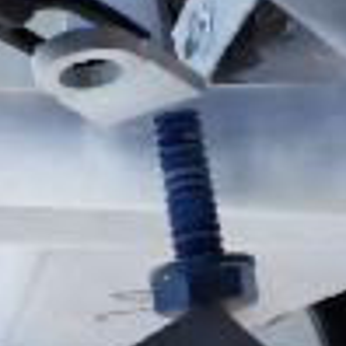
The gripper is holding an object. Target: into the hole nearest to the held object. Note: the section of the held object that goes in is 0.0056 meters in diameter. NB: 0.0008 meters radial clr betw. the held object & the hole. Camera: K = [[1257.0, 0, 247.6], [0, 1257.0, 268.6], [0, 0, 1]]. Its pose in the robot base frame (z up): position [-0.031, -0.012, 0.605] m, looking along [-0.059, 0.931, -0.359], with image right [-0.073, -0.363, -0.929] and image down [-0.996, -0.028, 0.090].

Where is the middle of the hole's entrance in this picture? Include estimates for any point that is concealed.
[91, 74]
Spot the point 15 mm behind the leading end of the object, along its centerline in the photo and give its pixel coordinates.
[198, 248]
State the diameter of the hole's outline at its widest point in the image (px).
65
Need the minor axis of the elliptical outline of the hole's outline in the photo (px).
29
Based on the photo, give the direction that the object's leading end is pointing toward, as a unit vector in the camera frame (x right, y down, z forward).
[-0.17, -0.96, 0.20]
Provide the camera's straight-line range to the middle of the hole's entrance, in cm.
14.2 cm
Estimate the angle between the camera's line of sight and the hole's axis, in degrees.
64
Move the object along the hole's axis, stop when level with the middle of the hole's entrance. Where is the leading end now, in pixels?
[167, 69]
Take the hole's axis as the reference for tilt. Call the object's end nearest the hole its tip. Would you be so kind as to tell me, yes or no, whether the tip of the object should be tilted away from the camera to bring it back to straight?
Yes
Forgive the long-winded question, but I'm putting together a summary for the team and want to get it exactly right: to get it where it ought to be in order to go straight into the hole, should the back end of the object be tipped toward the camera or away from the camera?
Toward
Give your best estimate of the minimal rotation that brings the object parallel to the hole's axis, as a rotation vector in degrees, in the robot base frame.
[0, 1, 4]
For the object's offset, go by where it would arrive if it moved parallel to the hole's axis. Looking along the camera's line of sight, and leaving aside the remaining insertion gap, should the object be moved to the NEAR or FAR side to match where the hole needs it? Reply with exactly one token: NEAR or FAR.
NEAR
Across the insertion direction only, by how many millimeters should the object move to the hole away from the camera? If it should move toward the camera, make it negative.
-1.7 mm
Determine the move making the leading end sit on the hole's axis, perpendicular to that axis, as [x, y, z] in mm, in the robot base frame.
[-0.2, 0.9, 8.6]
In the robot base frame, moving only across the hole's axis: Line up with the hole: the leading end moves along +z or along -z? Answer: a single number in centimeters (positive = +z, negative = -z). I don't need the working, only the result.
0.86
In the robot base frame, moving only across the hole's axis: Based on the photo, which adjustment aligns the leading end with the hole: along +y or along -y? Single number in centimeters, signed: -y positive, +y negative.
-0.09
